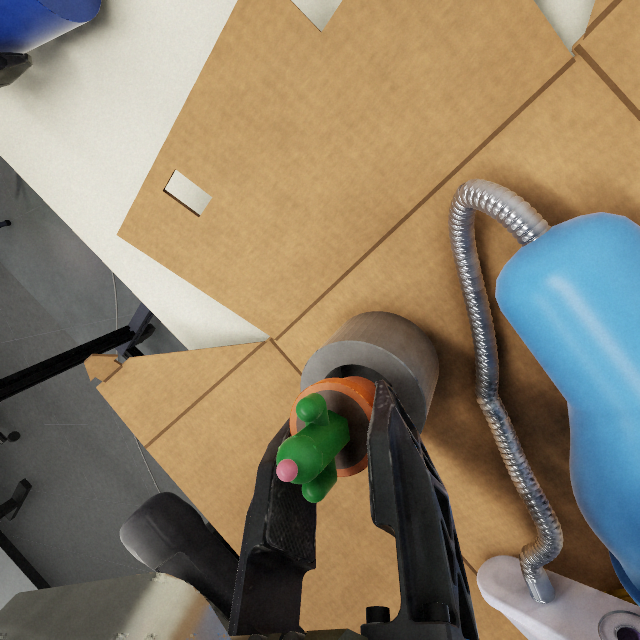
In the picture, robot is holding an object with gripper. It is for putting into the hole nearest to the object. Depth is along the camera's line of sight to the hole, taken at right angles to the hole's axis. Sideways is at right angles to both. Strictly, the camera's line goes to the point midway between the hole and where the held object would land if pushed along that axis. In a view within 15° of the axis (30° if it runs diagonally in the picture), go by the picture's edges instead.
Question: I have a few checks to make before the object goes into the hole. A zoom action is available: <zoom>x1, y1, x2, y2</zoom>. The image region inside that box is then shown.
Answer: <zoom>170, 260, 540, 630</zoom>
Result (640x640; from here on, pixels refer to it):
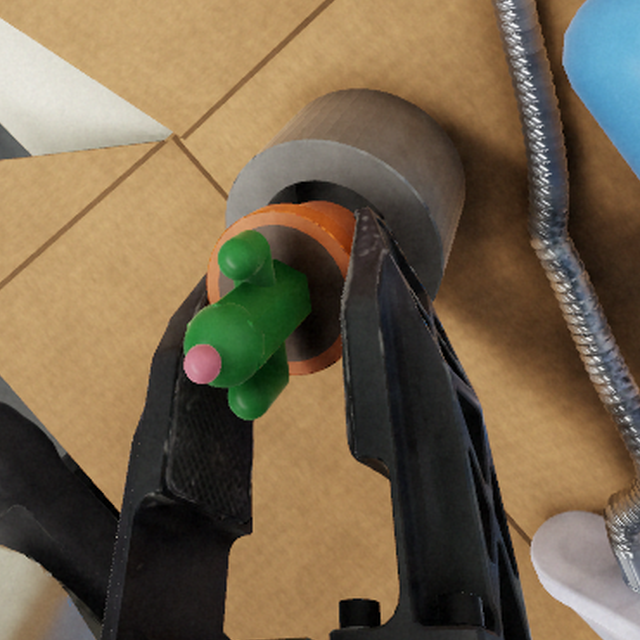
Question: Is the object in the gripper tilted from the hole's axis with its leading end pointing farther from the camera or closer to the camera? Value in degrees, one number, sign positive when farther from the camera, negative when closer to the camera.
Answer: 14
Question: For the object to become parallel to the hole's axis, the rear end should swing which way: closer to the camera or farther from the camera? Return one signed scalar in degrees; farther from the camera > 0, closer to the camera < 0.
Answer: 14
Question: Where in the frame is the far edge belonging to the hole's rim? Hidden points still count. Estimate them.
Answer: (298, 292)
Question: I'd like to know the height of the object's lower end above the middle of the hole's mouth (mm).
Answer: 4.2 mm
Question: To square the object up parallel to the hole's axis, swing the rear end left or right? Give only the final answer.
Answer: Right
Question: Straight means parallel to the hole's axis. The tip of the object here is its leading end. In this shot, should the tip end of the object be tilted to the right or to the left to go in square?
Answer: It should be tilted to the left.
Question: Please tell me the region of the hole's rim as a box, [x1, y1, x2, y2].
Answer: [261, 180, 398, 306]
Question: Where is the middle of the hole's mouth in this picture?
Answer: (326, 245)
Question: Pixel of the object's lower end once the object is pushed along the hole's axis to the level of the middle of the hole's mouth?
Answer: (328, 245)
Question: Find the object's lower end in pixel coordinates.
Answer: (323, 254)
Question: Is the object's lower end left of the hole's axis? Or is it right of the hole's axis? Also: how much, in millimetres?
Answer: Right, 0.5 mm
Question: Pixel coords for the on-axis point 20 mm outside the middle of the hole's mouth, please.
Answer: (299, 291)
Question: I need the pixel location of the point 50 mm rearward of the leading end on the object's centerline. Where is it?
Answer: (237, 332)
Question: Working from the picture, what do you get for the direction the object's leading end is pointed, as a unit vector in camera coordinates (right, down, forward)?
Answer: [0.40, -0.07, 0.91]
